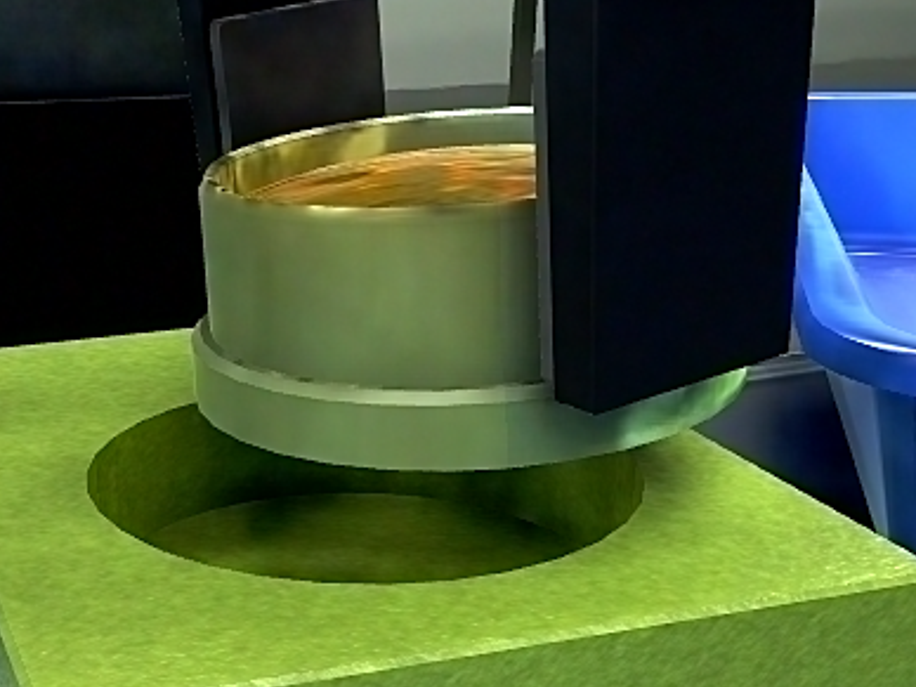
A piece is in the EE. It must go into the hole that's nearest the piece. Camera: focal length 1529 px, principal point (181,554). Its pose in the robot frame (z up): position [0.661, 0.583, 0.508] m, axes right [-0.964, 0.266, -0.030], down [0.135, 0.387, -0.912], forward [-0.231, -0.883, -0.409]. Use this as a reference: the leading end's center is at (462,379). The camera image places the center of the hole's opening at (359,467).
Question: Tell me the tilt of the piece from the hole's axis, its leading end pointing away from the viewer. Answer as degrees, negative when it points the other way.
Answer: 1
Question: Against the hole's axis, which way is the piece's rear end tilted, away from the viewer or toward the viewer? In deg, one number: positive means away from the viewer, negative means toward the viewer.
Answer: -1
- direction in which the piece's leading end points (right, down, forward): [0.10, 0.91, 0.41]
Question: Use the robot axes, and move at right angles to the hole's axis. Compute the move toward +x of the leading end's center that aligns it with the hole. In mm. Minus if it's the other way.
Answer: 16.3
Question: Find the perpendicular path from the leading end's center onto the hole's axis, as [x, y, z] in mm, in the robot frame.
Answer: [16.3, 3.4, 0.0]
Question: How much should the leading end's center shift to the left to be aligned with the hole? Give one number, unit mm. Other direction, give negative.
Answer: 13.5
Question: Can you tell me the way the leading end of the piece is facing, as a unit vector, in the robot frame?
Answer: [-0.06, 0.02, -1.00]
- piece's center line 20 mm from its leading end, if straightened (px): (468,235)
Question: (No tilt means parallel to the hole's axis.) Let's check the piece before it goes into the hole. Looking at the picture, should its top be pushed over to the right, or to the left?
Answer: Right
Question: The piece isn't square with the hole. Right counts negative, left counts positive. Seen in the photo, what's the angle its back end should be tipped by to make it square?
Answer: -4°
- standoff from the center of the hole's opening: 9.6 mm
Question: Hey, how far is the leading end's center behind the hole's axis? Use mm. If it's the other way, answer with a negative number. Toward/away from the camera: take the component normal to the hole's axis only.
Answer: 9.7
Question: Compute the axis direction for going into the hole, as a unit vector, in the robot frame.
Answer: [0.00, 0.00, -1.00]
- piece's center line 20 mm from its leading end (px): (458,236)
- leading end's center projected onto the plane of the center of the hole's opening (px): (459,445)
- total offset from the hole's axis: 16.6 mm
